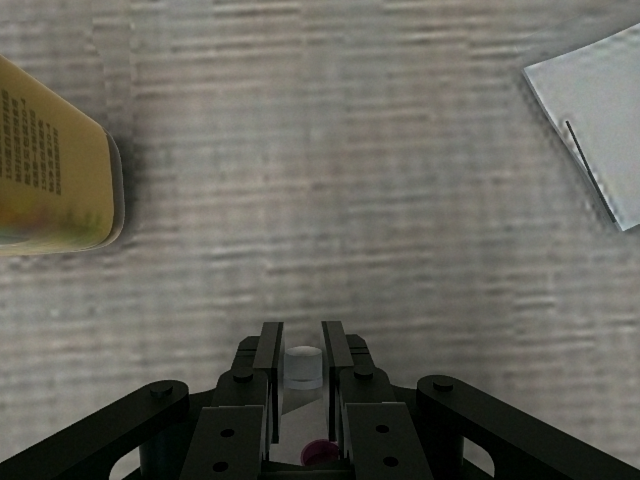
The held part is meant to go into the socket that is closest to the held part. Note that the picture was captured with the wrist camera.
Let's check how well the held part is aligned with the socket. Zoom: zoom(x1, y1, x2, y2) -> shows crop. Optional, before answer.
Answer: zoom(190, 300, 370, 480)
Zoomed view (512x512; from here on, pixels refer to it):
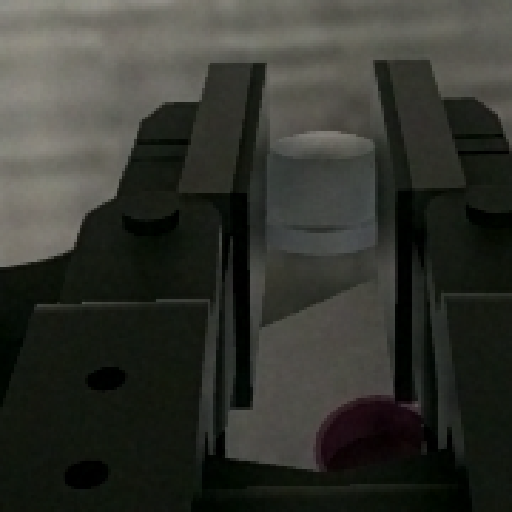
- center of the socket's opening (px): (379, 448)
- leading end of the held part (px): (323, 234)
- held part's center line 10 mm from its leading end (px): (322, 149)
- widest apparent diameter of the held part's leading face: 120 px
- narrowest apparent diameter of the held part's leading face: 41 px
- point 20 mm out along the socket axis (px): (379, 335)
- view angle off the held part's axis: 71 degrees
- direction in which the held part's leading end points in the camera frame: [0.00, 1.00, 0.04]
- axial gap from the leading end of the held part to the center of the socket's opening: 38.6 mm
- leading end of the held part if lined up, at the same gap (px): (379, 220)
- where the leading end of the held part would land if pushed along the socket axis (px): (328, 464)
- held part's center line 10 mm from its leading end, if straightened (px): (321, 166)
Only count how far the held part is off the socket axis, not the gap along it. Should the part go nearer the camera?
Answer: No
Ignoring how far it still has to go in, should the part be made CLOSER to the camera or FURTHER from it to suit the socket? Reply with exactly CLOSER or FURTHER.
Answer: FURTHER
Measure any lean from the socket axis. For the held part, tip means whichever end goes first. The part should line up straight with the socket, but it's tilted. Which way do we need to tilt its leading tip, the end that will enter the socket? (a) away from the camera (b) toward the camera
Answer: a
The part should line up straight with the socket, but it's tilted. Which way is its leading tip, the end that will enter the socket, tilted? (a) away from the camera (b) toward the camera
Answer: b
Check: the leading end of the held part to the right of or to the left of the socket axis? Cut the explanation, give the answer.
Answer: left
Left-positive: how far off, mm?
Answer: 6.6 mm
